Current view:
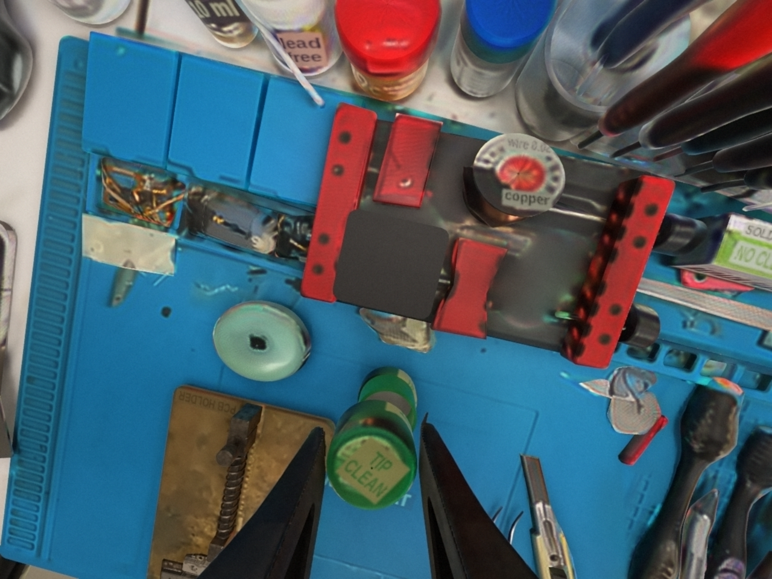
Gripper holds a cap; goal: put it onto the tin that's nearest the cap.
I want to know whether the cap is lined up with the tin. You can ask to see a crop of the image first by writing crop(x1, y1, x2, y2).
crop(300, 350, 460, 510)
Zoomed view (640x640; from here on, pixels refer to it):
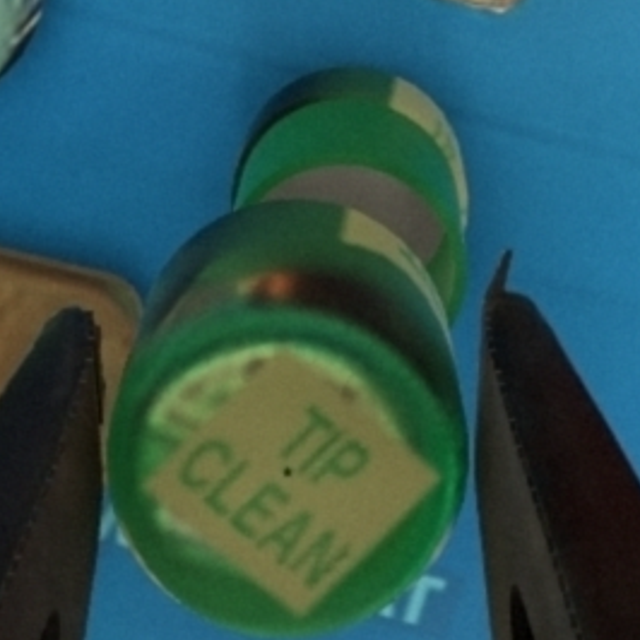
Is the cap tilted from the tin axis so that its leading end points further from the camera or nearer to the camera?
further
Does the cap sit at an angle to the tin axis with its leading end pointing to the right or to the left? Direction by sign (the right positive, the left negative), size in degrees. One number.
-2.7
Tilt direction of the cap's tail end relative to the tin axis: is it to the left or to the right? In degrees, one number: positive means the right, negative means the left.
2.7
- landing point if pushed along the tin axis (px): (303, 274)
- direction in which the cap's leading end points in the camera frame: [-0.02, -0.01, 1.00]
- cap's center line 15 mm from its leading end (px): (288, 455)
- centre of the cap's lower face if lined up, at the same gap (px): (338, 350)
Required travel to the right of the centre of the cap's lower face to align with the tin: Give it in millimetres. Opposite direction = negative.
4.2
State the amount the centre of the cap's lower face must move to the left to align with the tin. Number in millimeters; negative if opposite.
-4.2
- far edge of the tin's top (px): (332, 385)
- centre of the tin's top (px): (344, 270)
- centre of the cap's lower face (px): (293, 354)
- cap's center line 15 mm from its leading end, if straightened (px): (277, 473)
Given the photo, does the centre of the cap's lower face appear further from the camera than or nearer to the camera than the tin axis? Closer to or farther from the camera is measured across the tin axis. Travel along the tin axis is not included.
further
